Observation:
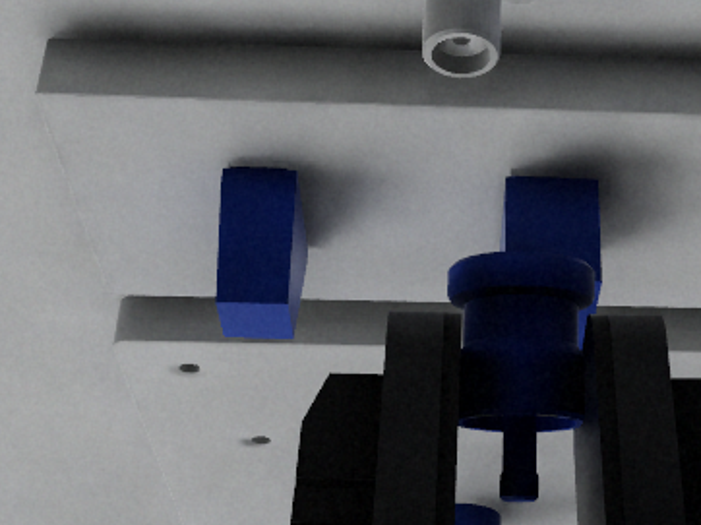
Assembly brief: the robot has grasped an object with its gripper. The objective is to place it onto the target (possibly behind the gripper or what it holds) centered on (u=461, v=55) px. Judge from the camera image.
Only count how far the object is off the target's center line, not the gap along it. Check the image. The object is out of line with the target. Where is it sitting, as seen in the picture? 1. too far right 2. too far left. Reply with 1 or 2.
1
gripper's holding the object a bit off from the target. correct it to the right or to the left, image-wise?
to the left
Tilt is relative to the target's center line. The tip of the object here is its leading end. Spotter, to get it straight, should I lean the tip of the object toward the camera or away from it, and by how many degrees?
Away from the camera, 15°
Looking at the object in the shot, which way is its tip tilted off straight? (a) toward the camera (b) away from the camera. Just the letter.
a
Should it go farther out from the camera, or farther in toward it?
Farther in toward the camera, 3.1 mm.
